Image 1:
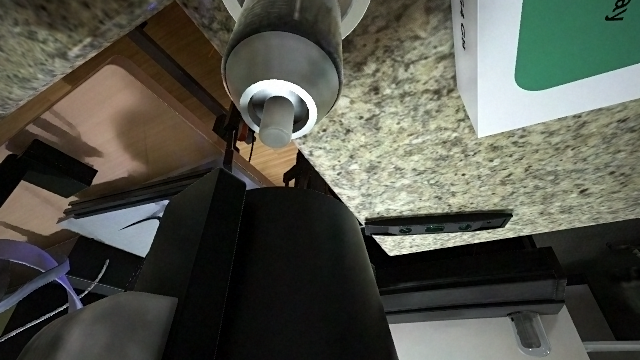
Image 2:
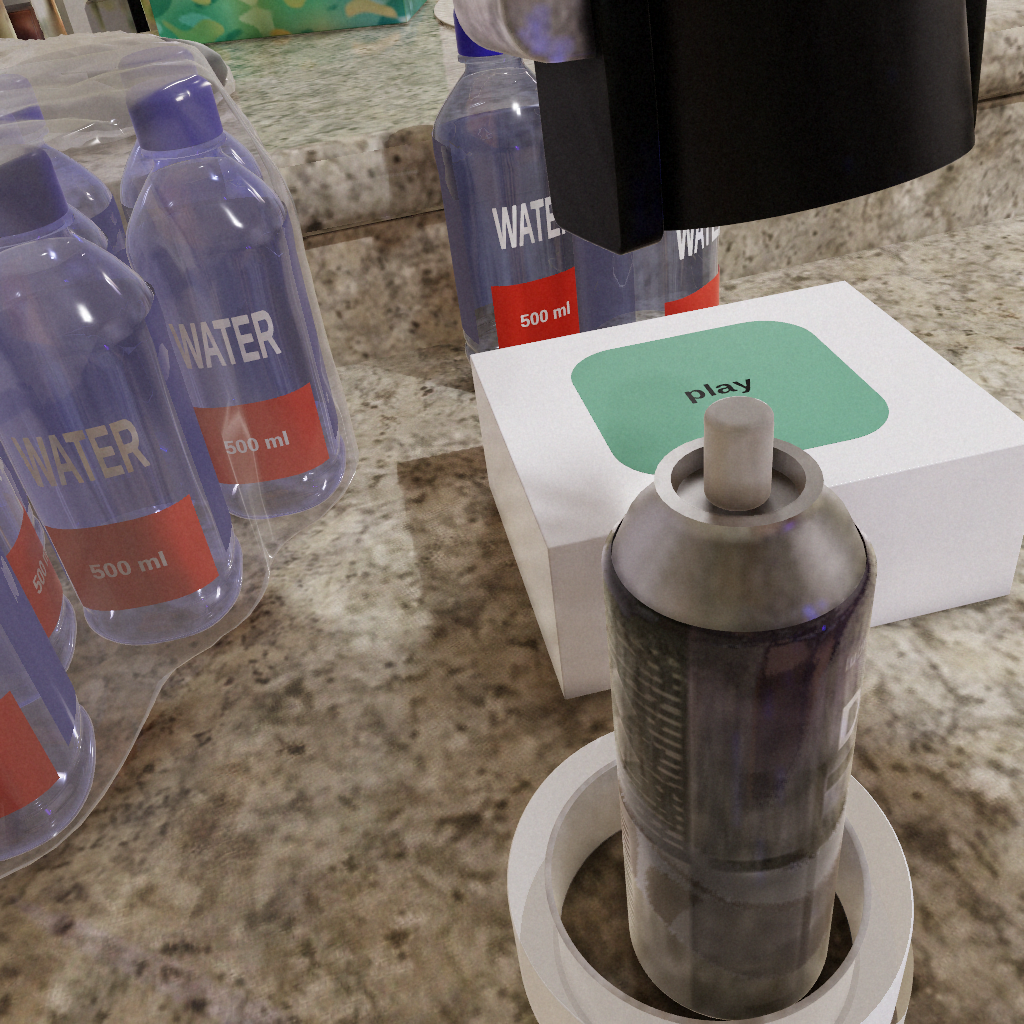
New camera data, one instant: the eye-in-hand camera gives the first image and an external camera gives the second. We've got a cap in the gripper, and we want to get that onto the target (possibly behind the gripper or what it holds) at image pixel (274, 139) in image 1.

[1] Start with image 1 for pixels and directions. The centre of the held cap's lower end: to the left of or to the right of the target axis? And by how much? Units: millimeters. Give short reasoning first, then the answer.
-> Leading end at (276, 246), target at (274, 139)
Gap along the axis ≈ 38.1 mm
Pushed straight on, it lands at (287, 151)
Its miss has a component of 14.6 px to the right
Scale that way ≈ 2.73 px/mm
Offset = 14.6 / 2.73 = 5.3 mm
So: Right, 5.3 mm
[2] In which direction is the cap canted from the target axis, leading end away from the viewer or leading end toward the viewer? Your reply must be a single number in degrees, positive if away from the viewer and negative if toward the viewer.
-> +12
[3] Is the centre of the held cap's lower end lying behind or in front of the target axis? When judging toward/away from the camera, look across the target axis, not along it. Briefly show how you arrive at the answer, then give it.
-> Image 1: leading end at (276, 246), target at (274, 139)
Image 2: leading end at (790, 180), target at (739, 410)
Let g be the gap along the axis, d the offset away from image 1's camera, and s the offset to the right in image 1
s ≈ 5.3 mm
In image 1 it looks 31.7 mm out along the axis: 0.73 g + 0.68 d - 0.02 s = 31.7
In image 2 it looks 6.8 mm across the axis (right is positive): 0.98 d + 0.22 s = 6.8
Solving: g = 38.2 mm, d = 5.7 mm
So: Behind
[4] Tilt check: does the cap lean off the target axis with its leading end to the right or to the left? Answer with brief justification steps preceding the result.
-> Leading end at (276, 246)
20 mm back along its center line: (278, 313)
If it were straight, that would be at (268, 319)
The difference has a component of 9.5 px to the right
At about 3.93 px/mm, that's 9.5 / 3.93 = 2.4 mm
Its tail end leans asin(2.4 / 20) = 7° that way, so its leading end points to the left
So: Left
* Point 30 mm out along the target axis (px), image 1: (263, 211)
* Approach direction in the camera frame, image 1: [0.02, -0.81, 0.59]
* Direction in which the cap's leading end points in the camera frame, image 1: [-0.14, -0.68, 0.72]
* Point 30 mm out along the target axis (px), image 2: (742, 243)
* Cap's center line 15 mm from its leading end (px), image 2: (775, 77)
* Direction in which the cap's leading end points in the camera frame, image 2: [0.26, 0.88, 0.40]
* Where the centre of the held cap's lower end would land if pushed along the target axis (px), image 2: (779, 398)
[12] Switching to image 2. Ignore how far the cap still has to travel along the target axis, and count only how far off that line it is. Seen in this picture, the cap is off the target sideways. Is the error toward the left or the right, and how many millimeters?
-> Toward the right, 6.7 mm
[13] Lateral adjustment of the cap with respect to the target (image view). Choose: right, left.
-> Left
